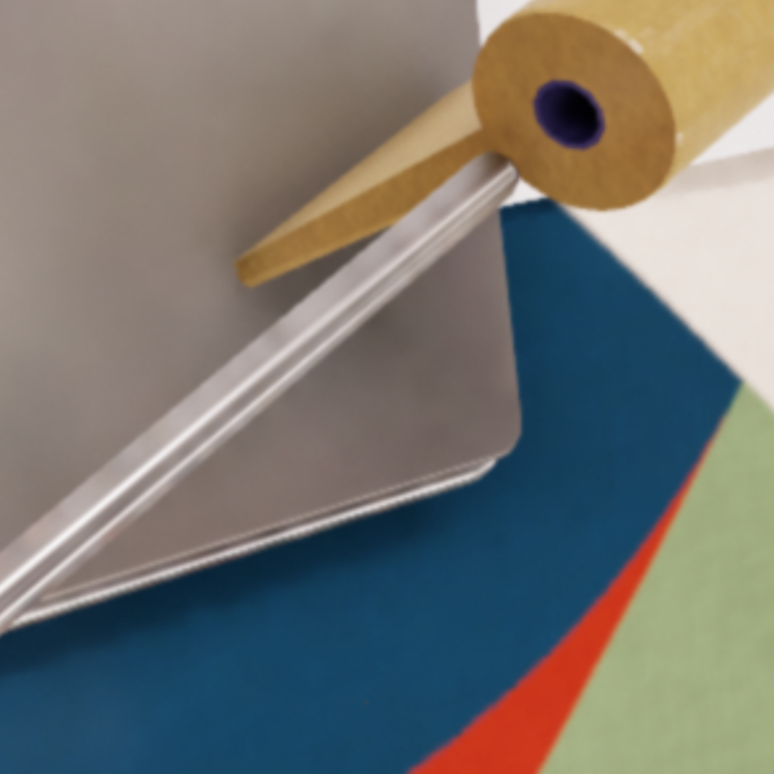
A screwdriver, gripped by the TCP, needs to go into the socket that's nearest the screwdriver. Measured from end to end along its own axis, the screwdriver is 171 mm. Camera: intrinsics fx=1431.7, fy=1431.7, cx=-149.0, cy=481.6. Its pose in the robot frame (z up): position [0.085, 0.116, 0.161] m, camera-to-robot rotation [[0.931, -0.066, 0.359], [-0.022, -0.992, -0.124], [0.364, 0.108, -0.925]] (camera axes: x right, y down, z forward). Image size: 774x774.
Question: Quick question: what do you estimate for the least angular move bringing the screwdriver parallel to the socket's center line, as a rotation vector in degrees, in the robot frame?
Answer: [3, -5, 2]
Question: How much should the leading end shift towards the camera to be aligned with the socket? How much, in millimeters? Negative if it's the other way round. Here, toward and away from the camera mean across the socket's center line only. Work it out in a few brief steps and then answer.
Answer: Leading end at [500, 170], socket at [568, 115]
Gap along the axis ≈ 2.1 mm
Pushed straight in, it lands at [517, 156]
Its miss has a component of 66.0 px farther from the camera
Scale that way ≈ 9.0 px/mm
Offset = 66.0 / 9.0 = 7.3 mm
=> 7.3
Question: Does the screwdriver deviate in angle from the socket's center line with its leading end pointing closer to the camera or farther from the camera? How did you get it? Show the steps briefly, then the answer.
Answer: Leading end at [500, 170]
50 mm back along its center line: [93, 513]
If it were straight, that would be at [66, 524]
The difference has a component of 24.2 px closer to the camera
At about 4.53 px/mm, that's 24.2 / 4.53 = 5.3 mm
Its tail end leans asin(5.3 / 50) = 6° that way, so its leading end points farther from the camera
=> farther
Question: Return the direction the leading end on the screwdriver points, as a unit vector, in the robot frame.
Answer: [0.85, 0.51, -0.10]
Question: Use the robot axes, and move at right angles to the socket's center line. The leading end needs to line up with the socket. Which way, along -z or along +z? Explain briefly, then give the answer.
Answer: Move down in the image ≈ 0.0 mm, along [0.49, -0.76, 0.42]
Move farther from the camera ≈ -7.3 mm, along [0.23, -0.35, -0.91]
z: 0.0 × 0.42 + -7.3 × -0.91 = 6.6 mm
=> +z
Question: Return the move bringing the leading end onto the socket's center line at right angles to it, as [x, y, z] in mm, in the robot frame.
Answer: [-1.7, 2.6, 6.7]
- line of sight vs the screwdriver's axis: 44 deg
